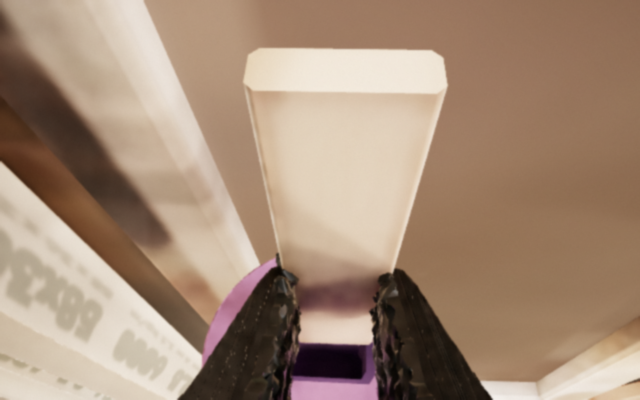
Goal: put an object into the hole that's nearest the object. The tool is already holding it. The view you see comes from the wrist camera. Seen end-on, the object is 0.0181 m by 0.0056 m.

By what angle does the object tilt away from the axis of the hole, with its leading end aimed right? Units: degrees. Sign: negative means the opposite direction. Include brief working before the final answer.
Leading end at (334, 331)
50 mm back along its center line: (338, 231)
If it were straight, that would be at (333, 231)
The difference has a component of 5.4 px right
At about 6.8 px/mm, that's 5.4 / 6.8 = 0.8 mm
Its tail end leans asin(0.8 / 50) = 1° that way, so its leading end points left
Answer: -1

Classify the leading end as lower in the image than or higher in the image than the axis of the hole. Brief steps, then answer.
Leading end at (334, 331), hole at (319, 353)
Gap along the axis ≈ 11.2 mm
Pushed straight in, it lands at (335, 344)
Its miss has a component of 9.2 px up in the image
Scale that way ≈ 3.94 px/mm
Offset = 9.2 / 3.94 = 2.3 mm
Answer: higher

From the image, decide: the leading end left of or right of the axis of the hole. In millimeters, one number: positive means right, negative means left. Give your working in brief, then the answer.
Leading end at (334, 331), hole at (319, 353)
Gap along the axis ≈ 11.2 mm
Pushed straight in, it lands at (335, 344)
Its miss has a component of 15.5 px right
Scale that way ≈ 3.87 px/mm
Offset = 15.5 / 3.87 = 4.0 mm
Answer: +4.0
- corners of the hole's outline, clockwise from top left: (275, 329), (366, 333), (366, 379), (270, 374)
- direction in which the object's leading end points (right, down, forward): [0.02, 0.54, 0.84]
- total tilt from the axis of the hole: 1 deg
